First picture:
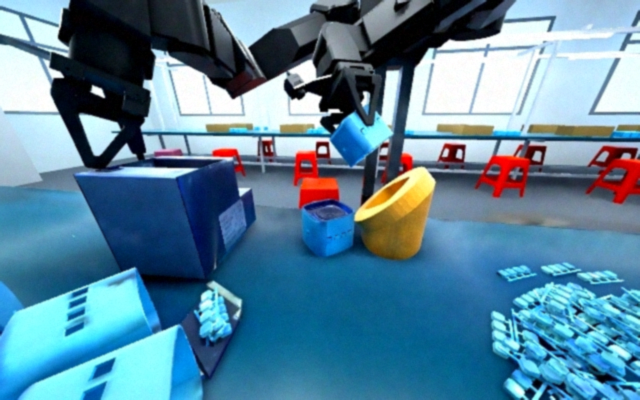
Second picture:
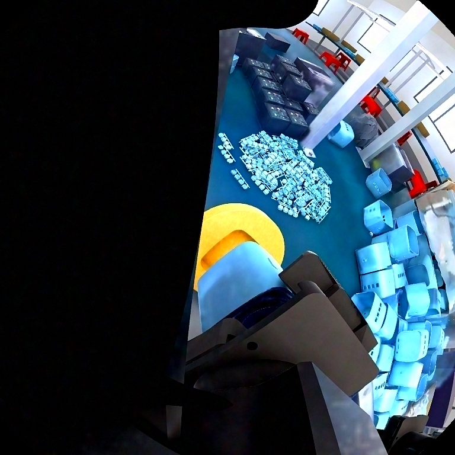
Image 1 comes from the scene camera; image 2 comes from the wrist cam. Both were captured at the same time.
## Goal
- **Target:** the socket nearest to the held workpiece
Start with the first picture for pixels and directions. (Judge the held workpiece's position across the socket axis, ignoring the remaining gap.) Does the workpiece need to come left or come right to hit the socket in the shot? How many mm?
Left, 25.9 mm

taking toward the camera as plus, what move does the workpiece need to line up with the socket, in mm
+9.3 mm
